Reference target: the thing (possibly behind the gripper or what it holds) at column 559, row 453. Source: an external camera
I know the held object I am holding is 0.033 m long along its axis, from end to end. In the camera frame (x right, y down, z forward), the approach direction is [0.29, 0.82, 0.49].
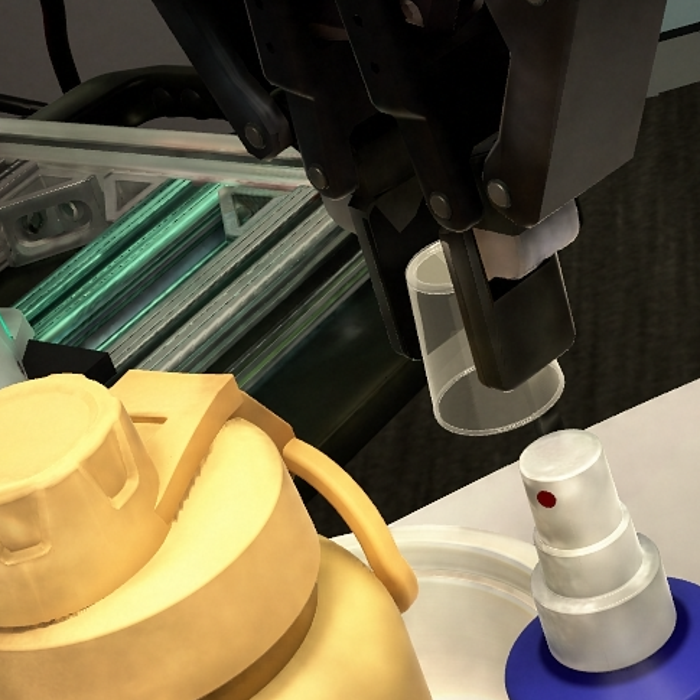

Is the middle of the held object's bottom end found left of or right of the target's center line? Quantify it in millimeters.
8.2 mm left
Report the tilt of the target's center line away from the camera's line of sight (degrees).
57
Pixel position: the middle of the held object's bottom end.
(499, 395)
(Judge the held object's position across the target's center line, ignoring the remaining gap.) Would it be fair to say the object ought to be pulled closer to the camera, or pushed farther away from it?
pulled
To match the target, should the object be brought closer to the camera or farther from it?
Closer
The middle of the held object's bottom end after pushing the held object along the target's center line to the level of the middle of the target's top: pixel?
(514, 443)
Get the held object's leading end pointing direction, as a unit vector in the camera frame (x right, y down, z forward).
[0.29, 0.82, 0.49]
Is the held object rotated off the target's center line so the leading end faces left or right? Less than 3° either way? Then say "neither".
neither
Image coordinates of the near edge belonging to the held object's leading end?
(509, 430)
